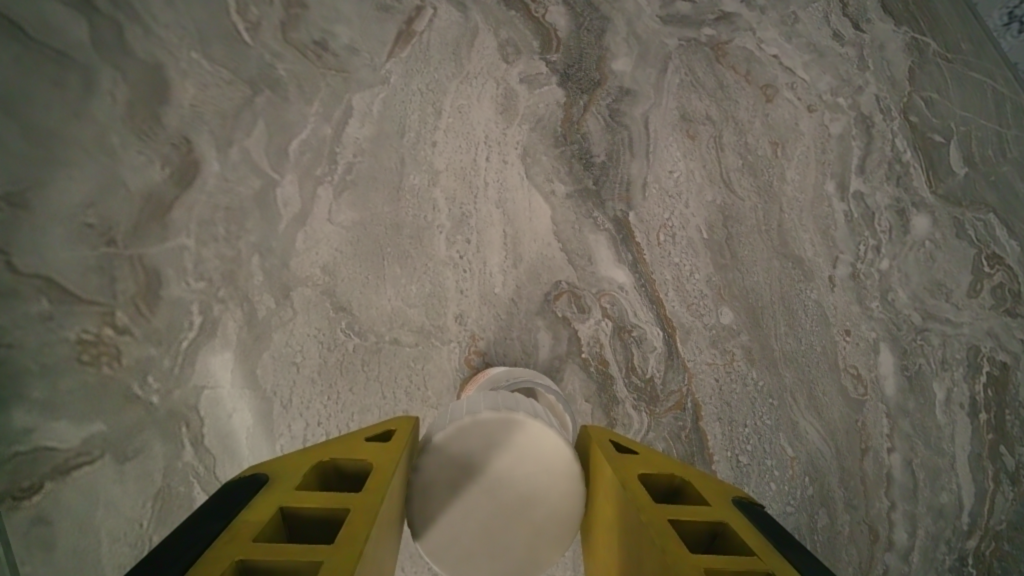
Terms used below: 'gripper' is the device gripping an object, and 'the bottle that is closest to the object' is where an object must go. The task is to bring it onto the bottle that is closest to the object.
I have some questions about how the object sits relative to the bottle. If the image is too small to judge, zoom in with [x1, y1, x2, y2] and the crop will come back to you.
[300, 196, 680, 576]
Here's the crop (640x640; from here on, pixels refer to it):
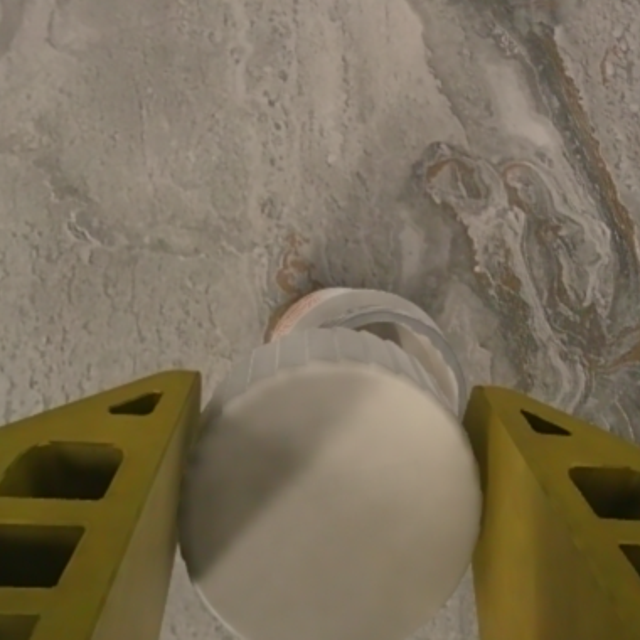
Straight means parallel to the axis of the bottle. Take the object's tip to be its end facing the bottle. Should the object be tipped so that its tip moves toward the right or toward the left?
Its tip should move toward the left.
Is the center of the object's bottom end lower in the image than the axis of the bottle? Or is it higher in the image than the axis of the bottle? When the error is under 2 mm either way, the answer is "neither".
lower
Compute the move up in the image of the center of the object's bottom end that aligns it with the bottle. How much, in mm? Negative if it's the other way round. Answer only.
3.4
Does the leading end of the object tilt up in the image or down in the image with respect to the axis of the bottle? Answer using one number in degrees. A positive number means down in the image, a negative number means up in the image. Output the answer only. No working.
-11
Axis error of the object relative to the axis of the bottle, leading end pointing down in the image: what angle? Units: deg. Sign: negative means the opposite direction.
-11
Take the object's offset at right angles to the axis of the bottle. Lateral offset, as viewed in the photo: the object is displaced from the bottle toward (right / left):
Left
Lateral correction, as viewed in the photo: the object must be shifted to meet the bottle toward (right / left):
Right
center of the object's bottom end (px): (327, 460)
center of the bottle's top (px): (383, 401)
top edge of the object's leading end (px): (329, 325)
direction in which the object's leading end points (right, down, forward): [-0.09, -0.01, 1.00]
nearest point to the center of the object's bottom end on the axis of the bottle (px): (418, 433)
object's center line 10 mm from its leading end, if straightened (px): (335, 478)
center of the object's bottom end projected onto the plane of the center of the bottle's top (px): (311, 421)
